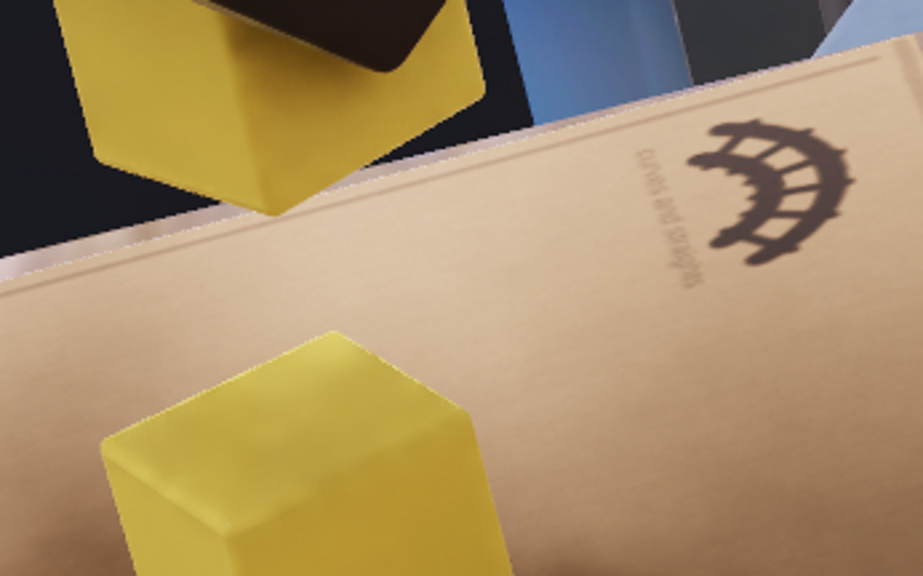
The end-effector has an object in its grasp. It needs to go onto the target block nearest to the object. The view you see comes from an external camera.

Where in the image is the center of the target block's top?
(281, 424)
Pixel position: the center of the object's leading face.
(291, 131)
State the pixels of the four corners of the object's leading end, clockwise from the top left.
(92, 165), (307, 43), (492, 96), (274, 223)
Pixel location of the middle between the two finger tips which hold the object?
(287, 0)
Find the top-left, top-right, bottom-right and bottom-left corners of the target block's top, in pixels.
(92, 439), (336, 323), (474, 408), (223, 530)
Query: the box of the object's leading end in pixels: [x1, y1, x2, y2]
[92, 43, 492, 223]
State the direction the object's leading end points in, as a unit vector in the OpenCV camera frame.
[0.23, 0.87, 0.44]
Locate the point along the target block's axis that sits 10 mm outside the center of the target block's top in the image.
(253, 326)
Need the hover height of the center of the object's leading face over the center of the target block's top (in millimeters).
24.5 mm
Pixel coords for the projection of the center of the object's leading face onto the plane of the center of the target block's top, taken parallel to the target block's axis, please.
(357, 373)
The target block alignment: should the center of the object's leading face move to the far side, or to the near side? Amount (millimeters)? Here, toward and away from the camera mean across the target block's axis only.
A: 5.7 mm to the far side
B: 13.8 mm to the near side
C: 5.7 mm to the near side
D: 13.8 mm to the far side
C
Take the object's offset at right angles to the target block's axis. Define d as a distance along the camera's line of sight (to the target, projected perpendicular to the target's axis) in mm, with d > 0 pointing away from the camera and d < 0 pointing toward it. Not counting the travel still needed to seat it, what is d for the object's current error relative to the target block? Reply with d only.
5.7
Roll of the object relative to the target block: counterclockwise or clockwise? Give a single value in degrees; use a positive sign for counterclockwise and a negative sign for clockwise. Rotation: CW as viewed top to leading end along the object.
11.7
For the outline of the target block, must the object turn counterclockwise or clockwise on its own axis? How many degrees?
Clockwise, 11.7 degrees
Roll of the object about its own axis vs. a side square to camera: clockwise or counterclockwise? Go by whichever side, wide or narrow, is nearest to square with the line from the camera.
Counterclockwise
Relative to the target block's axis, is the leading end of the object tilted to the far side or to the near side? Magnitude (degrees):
0.0 degrees
